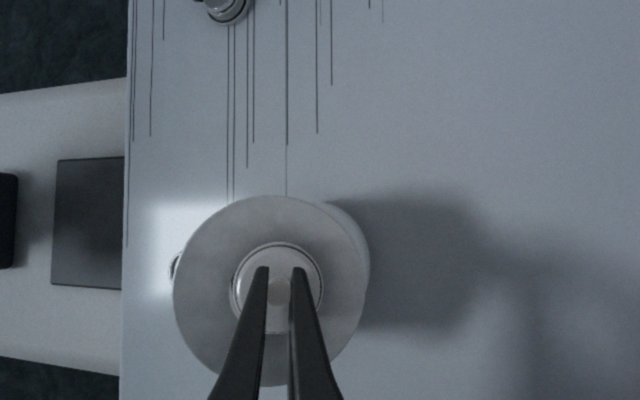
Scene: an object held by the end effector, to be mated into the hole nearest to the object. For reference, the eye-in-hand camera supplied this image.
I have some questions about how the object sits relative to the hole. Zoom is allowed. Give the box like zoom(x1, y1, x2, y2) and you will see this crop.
zoom(210, 170, 430, 390)
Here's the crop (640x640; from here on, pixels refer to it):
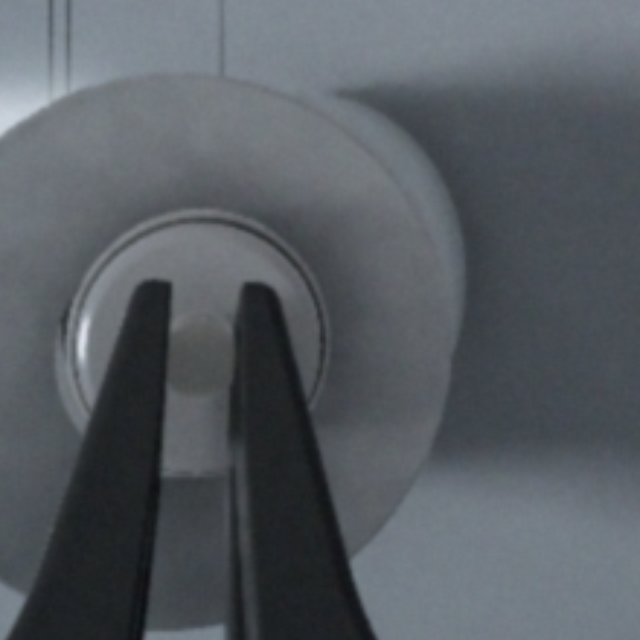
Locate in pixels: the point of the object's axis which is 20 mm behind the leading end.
(200, 366)
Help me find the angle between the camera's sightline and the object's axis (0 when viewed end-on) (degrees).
8.2°
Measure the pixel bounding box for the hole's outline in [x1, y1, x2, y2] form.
[54, 232, 302, 476]
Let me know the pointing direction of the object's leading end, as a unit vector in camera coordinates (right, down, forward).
[-0.11, 0.07, 0.99]
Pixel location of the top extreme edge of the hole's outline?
(180, 232)
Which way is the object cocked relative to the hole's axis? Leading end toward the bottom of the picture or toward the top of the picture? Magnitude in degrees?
Down, 5.3°
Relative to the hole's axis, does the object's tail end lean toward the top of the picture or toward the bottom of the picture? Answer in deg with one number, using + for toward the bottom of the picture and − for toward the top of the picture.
-5.3
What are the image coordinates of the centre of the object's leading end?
(198, 336)
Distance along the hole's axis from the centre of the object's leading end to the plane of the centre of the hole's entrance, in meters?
Can't tell exactly when looking along the axis: about 0.0000 to 0.0130 m. A side view would help.
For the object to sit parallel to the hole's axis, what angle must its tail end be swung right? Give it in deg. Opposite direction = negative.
2.9
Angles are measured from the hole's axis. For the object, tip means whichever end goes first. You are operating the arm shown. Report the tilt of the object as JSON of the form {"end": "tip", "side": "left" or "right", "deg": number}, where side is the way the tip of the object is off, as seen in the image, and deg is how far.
{"end": "tip", "side": "right", "deg": 2.9}
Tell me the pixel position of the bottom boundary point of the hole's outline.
(181, 476)
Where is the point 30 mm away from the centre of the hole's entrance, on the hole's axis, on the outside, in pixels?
(194, 432)
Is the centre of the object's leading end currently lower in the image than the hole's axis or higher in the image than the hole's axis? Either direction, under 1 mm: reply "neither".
Higher
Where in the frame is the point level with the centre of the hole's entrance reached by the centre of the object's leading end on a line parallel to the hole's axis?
(195, 322)
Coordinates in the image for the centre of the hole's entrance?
(180, 354)
